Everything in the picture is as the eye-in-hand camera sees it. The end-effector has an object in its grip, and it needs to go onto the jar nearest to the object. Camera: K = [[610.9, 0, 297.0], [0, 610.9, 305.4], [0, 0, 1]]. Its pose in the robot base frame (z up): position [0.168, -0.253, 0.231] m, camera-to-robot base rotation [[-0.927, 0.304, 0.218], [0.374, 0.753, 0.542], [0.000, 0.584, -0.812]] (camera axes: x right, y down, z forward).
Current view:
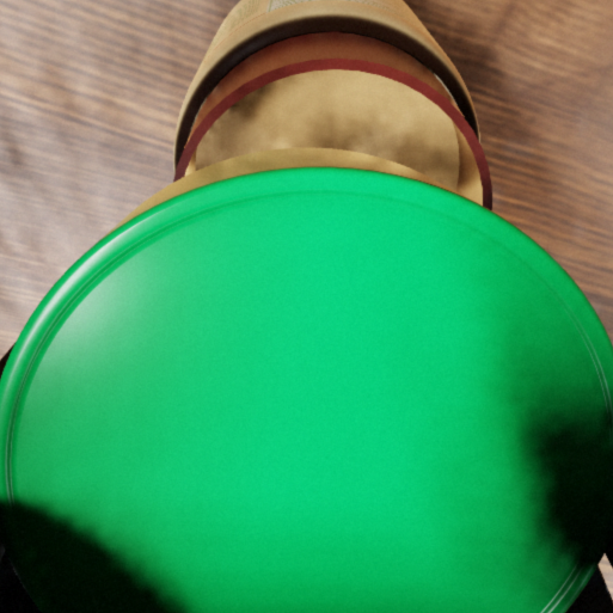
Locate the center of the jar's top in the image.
[330, 225]
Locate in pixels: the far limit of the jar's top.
[334, 348]
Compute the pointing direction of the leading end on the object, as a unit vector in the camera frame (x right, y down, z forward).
[-0.04, -0.30, 0.95]
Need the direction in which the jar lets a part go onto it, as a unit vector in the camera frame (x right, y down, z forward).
[0.00, -0.58, 0.81]
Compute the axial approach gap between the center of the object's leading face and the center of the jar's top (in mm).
41.8
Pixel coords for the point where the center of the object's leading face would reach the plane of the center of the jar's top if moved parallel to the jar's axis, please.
[302, 244]
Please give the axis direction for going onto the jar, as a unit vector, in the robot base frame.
[0.00, 0.00, -1.00]
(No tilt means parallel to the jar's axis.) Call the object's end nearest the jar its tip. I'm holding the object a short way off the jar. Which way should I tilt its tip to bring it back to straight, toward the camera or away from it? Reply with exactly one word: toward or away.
toward
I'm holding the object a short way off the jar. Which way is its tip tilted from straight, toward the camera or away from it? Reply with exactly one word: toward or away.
away
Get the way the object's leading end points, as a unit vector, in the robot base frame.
[0.15, 0.27, -0.95]
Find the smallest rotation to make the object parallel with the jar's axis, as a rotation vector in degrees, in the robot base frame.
[-16, 9, 0]
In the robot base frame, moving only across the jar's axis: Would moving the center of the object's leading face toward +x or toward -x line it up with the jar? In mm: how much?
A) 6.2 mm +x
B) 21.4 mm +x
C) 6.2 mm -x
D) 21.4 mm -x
C
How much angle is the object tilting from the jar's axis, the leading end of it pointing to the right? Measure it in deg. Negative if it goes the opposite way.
-3
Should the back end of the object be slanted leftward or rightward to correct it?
It should be slanted leftward.
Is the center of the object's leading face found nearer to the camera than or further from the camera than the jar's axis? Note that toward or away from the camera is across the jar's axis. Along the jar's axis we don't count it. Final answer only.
Further
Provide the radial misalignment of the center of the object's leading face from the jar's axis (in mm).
6.5
